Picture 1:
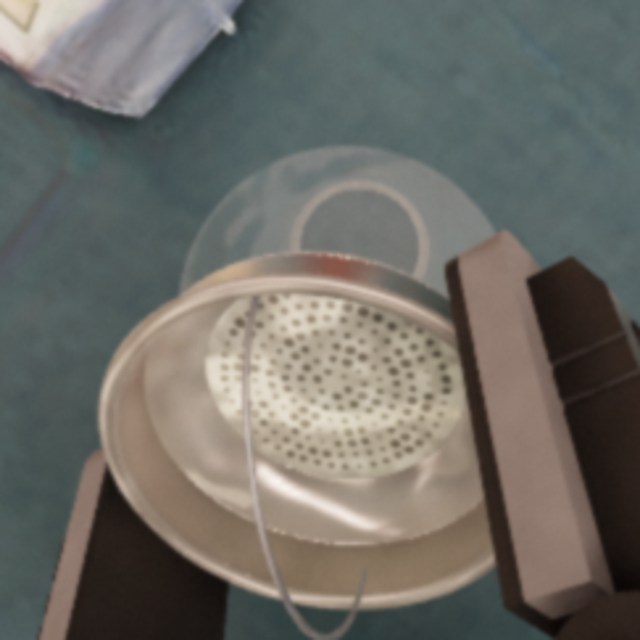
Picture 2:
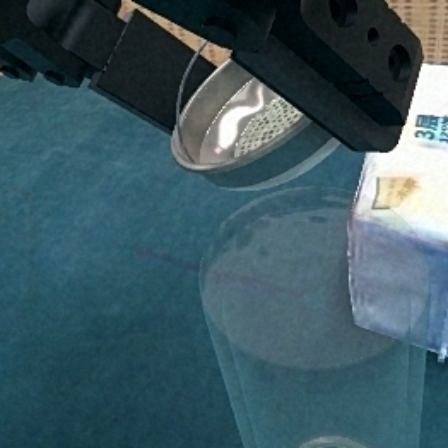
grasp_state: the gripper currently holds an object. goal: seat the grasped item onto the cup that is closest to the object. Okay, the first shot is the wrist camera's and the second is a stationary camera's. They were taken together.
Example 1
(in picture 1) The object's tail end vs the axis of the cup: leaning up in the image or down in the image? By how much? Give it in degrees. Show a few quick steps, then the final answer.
Leading end at (332, 382)
30 mm back along its center line: (286, 583)
If it were straight, that would be at (316, 465)
The difference has a component of 133.3 px down in the image
At about 10.24 px/mm, that's 133.3 / 10.24 = 13.0 mm
Its tail end leans asin(13.0 / 30) = 26° that way, so its leading end points up in the image
Final answer: Down, 26 degrees
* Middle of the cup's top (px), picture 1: (346, 318)
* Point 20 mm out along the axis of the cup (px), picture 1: (342, 338)
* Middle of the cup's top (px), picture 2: (309, 260)
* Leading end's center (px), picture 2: (292, 128)
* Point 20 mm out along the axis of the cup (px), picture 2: (303, 209)
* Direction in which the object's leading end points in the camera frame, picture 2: [0.58, 0.69, 0.44]
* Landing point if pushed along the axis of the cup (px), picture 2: (307, 260)
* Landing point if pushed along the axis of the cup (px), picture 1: (344, 320)
